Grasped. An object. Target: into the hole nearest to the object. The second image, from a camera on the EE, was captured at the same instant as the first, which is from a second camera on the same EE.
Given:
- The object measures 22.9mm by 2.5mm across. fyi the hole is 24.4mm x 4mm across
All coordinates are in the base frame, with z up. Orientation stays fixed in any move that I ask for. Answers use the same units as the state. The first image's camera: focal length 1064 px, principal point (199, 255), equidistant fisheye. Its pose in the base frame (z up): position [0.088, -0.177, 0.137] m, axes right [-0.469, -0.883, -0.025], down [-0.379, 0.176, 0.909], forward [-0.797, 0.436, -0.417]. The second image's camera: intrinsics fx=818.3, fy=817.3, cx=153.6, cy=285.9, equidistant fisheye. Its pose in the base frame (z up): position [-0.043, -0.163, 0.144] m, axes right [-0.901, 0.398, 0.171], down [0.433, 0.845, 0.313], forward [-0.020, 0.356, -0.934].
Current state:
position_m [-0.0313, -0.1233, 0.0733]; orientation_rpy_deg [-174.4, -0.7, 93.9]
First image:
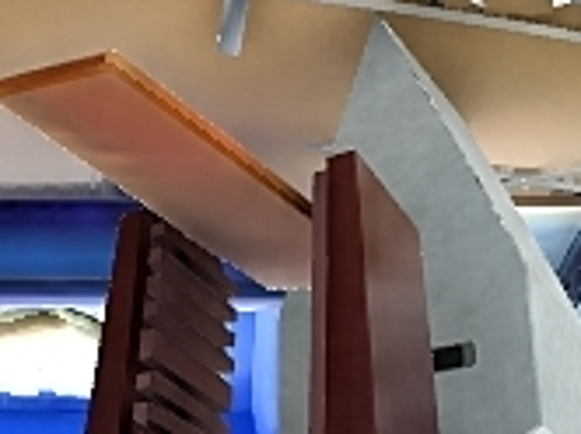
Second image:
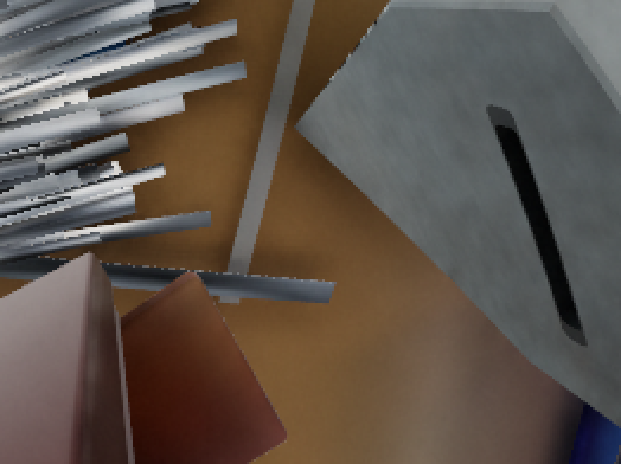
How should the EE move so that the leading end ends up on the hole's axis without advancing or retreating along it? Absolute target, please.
[-0.0317, -0.1197, 0.0772]
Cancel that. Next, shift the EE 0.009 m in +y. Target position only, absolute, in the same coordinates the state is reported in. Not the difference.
[-0.0313, -0.1143, 0.0733]
